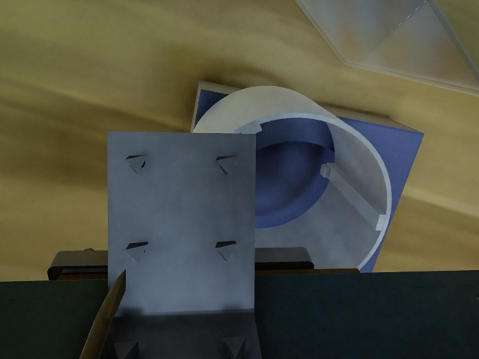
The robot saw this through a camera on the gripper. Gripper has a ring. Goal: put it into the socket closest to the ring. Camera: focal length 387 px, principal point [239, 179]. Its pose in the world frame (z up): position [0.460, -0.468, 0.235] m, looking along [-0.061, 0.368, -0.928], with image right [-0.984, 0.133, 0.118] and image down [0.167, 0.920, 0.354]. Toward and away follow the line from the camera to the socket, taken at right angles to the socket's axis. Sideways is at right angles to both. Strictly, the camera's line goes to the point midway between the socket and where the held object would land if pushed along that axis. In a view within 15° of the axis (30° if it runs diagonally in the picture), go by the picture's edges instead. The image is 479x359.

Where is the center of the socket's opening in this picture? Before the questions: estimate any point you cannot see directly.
[289, 212]
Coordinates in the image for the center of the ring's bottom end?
[263, 164]
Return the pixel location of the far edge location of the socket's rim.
[318, 265]
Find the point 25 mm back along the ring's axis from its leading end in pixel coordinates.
[271, 181]
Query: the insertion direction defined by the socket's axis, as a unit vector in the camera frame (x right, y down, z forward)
[-0.12, -0.35, 0.93]
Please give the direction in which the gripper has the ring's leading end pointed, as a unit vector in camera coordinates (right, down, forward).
[-0.10, -0.37, 0.92]
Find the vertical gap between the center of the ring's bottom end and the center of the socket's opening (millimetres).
3
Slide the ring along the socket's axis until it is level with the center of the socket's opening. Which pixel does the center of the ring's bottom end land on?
[262, 162]
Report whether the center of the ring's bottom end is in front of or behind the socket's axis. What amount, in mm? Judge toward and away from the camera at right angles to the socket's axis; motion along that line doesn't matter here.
35 mm in front
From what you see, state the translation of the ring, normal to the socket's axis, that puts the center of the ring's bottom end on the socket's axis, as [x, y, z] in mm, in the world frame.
[-11.9, 32.6, 0.0]
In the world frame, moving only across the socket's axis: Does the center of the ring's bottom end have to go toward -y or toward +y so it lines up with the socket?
+y
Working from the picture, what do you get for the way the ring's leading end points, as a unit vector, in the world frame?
[-0.02, -0.02, -1.00]
